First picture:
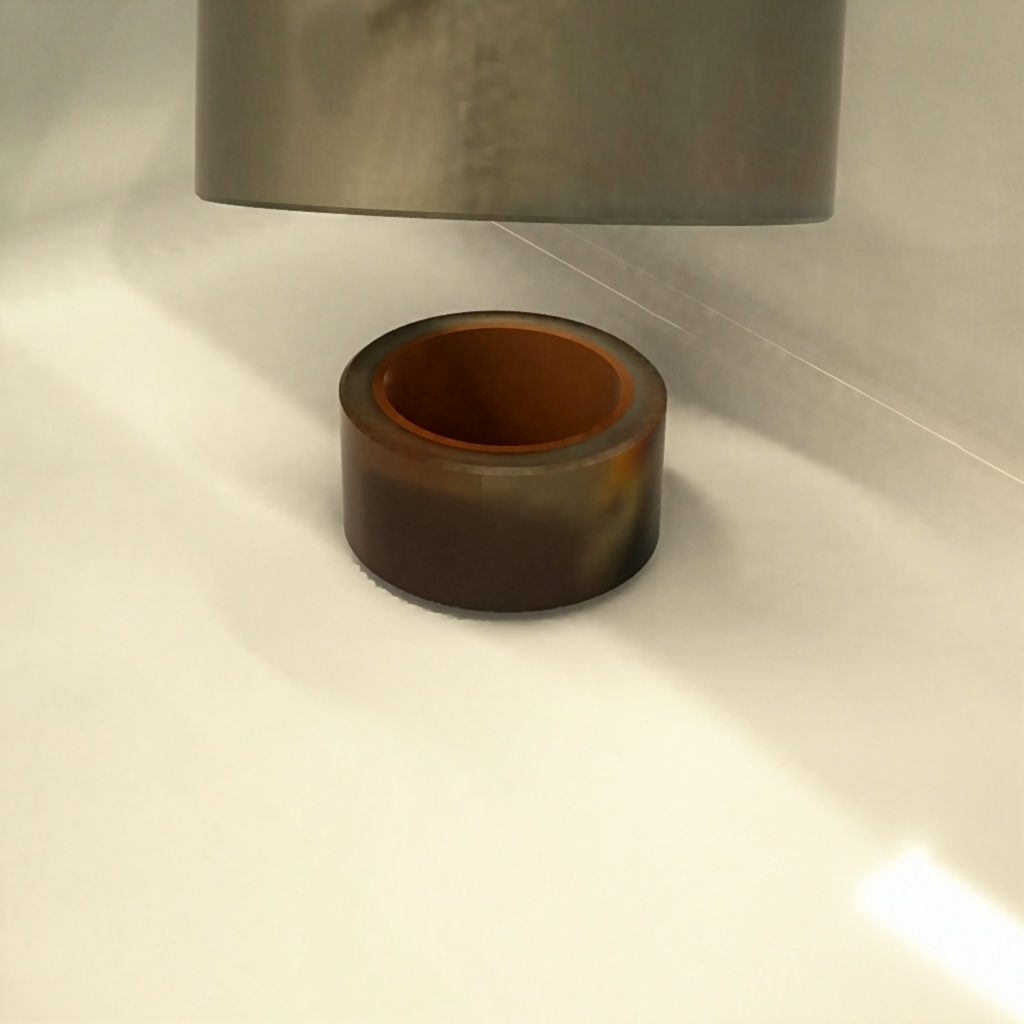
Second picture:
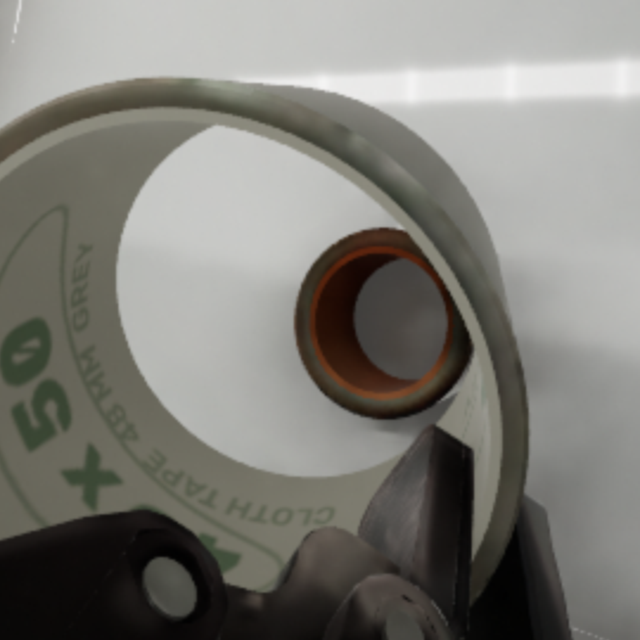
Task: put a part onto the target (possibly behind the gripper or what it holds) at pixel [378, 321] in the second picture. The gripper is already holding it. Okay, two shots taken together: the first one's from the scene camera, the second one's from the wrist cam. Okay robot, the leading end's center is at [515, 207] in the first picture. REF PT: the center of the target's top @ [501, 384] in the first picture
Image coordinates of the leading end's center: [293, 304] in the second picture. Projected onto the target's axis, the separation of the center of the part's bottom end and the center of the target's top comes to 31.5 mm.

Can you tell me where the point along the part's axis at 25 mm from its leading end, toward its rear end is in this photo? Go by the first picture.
[522, 17]

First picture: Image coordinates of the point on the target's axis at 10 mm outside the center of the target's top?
[502, 323]

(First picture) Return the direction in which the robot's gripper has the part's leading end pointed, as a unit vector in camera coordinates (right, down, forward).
[-0.04, 0.98, 0.18]

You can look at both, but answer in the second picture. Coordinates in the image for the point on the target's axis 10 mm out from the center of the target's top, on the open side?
[362, 322]

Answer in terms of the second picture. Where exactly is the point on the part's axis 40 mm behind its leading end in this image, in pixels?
[218, 397]

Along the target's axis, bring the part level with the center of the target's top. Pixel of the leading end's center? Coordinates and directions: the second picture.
[356, 302]

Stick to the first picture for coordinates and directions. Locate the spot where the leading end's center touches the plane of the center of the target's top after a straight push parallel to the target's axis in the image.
[512, 410]

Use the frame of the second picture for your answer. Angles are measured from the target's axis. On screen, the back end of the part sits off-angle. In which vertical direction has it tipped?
Down

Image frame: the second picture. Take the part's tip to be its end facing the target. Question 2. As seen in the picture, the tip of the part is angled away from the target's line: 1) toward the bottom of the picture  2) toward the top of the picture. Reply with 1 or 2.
2

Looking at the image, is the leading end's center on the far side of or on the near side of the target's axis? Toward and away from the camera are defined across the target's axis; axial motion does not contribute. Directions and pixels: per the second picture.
far side

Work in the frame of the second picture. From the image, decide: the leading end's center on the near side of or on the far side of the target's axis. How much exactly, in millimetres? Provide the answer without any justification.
far side, 5.7 mm

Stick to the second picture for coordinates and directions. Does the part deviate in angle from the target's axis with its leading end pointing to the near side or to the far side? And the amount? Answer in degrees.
far side, 13.0 degrees

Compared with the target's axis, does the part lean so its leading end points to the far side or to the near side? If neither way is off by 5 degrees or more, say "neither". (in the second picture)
far side

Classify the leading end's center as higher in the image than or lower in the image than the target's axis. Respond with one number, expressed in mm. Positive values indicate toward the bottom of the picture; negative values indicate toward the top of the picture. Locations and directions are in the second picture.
-4.9
